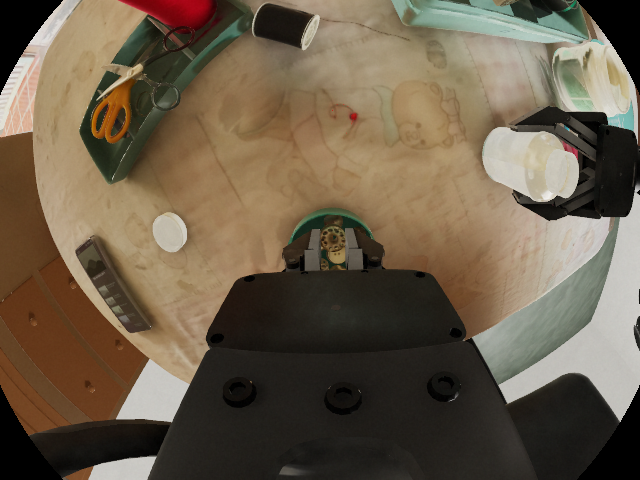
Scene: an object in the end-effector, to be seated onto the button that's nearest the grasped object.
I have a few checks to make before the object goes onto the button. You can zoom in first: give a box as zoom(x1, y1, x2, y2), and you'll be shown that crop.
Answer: zoom(270, 170, 370, 270)
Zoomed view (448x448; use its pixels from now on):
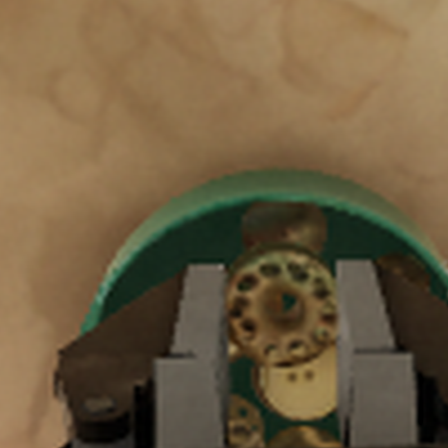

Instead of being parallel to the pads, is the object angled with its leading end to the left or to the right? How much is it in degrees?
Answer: 0°

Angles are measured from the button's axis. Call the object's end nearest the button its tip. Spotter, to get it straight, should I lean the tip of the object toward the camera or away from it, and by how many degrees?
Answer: Toward the camera, 9°

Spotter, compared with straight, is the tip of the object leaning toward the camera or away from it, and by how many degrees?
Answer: Away from the camera, 9°
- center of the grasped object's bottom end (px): (279, 296)
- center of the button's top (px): (284, 233)
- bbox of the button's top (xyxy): [241, 192, 327, 272]
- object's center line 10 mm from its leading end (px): (280, 310)
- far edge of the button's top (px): (287, 273)
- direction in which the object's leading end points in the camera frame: [0.04, -0.26, 0.96]
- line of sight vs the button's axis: 20°

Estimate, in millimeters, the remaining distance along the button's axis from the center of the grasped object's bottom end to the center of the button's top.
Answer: Unclear at this size: probably 21 to 44 mm. A closer look would help.
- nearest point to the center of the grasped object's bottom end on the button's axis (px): (290, 298)
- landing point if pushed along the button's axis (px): (274, 230)
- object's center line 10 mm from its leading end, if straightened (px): (281, 319)
